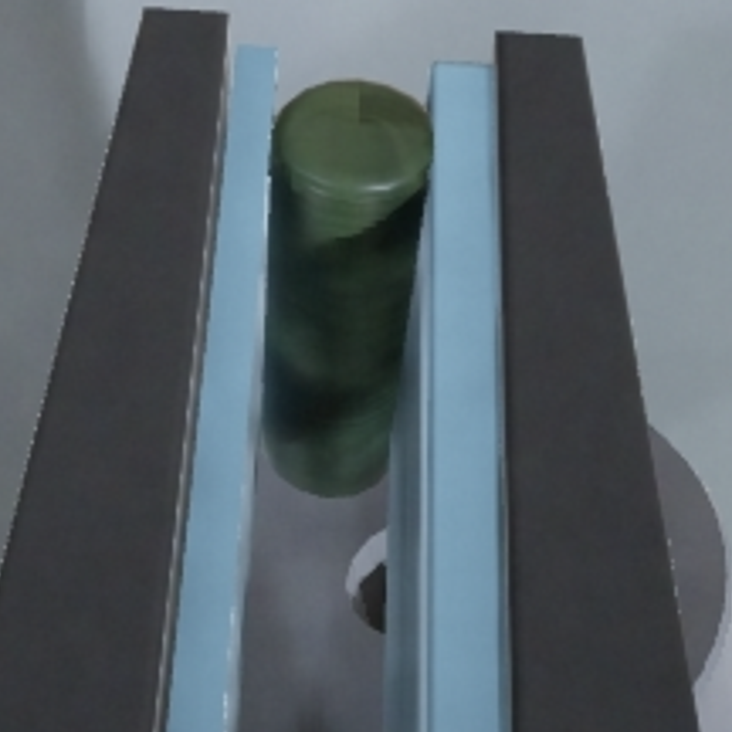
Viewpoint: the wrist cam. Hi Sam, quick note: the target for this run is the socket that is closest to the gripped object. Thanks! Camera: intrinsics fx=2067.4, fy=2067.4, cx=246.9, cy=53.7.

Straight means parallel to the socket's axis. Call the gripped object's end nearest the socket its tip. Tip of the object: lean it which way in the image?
Right
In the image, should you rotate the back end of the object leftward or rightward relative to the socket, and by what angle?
Leftward, 9°
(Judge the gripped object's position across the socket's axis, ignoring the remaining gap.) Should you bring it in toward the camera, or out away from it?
In toward the camera
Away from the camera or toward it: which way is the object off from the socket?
away
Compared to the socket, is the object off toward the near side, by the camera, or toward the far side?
Toward the far side, 3.5 mm.
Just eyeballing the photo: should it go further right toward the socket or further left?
It should go further right.
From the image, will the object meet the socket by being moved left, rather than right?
No
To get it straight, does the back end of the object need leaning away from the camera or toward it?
Away from the camera
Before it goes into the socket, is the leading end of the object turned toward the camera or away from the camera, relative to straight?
away
